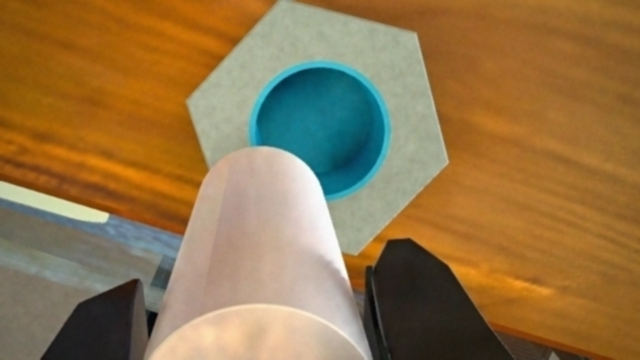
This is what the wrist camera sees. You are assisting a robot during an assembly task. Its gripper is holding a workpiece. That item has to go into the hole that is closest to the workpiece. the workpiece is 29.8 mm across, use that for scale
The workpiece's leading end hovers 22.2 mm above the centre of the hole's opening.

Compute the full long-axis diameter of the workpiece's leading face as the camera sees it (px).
127
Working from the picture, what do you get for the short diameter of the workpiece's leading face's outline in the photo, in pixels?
121
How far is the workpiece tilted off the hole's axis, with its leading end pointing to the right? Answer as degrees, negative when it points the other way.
0
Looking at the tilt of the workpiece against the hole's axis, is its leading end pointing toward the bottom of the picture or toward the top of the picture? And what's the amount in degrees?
1° up
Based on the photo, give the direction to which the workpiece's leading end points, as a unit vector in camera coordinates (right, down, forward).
[-0.07, -0.25, 0.97]
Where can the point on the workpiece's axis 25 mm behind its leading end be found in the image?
(260, 243)
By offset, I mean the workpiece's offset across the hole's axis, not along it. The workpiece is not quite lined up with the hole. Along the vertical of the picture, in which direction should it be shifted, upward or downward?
Upward
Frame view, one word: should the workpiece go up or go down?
up
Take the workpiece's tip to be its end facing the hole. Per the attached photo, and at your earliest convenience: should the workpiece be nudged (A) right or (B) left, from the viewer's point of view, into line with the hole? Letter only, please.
A
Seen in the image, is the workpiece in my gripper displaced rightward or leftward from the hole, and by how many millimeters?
Leftward, 15.5 mm
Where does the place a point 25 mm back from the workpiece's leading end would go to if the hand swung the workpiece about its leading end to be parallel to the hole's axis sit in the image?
(260, 240)
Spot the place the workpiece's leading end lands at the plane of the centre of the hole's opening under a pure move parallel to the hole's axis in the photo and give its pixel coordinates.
(261, 186)
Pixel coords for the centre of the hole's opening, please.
(320, 132)
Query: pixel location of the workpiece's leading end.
(261, 208)
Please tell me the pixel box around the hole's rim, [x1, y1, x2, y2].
[255, 67, 384, 195]
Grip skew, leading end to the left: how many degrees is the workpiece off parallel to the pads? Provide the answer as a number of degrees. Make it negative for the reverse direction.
-1
